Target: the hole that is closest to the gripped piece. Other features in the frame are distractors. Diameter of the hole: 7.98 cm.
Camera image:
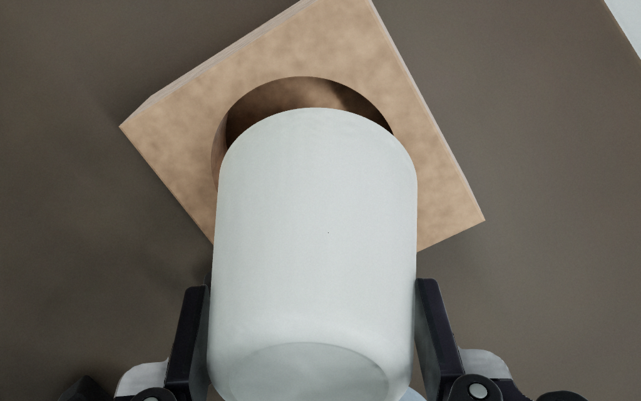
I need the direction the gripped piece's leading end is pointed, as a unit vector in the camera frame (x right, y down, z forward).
[0.03, -0.66, 0.75]
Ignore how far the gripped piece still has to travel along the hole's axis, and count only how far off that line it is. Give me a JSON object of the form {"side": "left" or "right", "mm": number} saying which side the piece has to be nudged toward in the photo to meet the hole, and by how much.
{"side": "left", "mm": 6.3}
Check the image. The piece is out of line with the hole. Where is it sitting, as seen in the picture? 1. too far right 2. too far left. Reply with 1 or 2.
1
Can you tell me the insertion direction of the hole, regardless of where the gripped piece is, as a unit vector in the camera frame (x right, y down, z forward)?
[0.04, -0.46, 0.89]
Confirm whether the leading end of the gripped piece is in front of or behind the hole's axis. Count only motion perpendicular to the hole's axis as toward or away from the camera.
In front
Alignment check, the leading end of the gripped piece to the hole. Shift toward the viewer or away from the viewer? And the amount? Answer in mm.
Away, 1.6 mm
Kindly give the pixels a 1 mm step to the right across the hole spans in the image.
2.4
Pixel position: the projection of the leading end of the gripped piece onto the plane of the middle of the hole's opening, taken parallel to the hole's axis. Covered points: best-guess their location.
[319, 168]
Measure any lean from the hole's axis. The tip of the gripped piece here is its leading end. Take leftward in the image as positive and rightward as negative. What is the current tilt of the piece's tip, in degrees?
2°
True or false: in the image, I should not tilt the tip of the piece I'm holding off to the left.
True
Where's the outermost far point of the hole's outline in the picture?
[295, 248]
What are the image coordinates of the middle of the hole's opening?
[304, 169]
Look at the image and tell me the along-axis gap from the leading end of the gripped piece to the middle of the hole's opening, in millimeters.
22.0 mm
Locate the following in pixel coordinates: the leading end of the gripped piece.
[317, 191]
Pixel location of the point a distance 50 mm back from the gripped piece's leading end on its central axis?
[313, 293]
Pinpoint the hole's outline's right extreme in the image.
[398, 181]
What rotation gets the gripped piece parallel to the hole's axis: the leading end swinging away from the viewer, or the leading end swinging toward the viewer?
Away
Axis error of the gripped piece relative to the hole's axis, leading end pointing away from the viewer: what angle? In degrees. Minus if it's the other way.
-14
